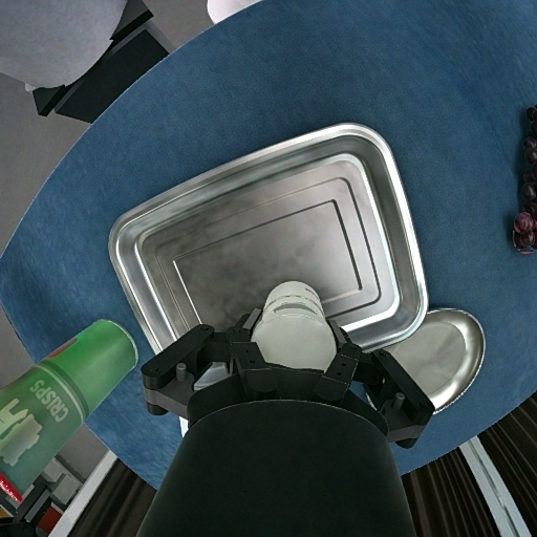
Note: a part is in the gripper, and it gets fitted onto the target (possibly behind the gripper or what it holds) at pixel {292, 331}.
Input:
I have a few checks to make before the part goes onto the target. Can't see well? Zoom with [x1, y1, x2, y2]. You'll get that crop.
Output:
[240, 250, 380, 390]
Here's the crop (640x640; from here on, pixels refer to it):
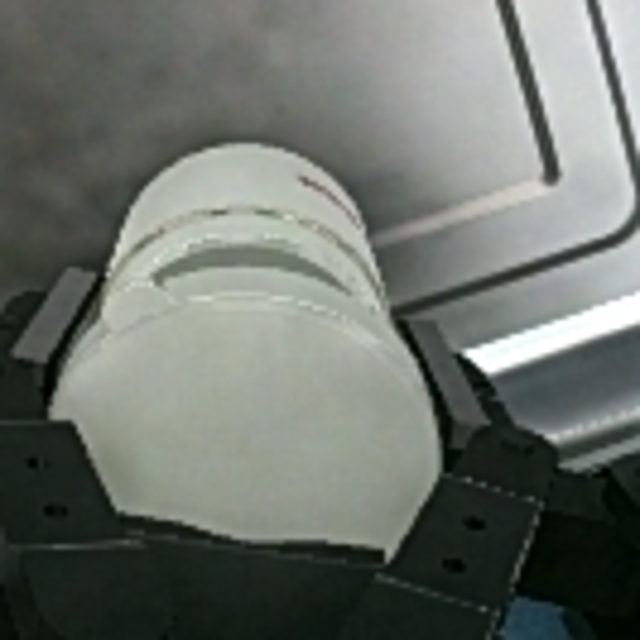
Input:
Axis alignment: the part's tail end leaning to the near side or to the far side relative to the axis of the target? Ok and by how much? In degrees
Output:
1° to the near side
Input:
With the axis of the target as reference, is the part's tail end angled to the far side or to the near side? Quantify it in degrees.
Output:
1° to the near side
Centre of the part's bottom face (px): (240,441)
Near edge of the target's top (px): (243,233)
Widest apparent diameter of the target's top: 301 px
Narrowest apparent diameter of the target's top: 264 px
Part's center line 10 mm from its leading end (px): (239,478)
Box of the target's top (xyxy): [90, 233, 391, 498]
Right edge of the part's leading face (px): (431,442)
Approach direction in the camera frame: [0.09, -0.24, 0.97]
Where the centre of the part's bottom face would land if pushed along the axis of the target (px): (242,385)
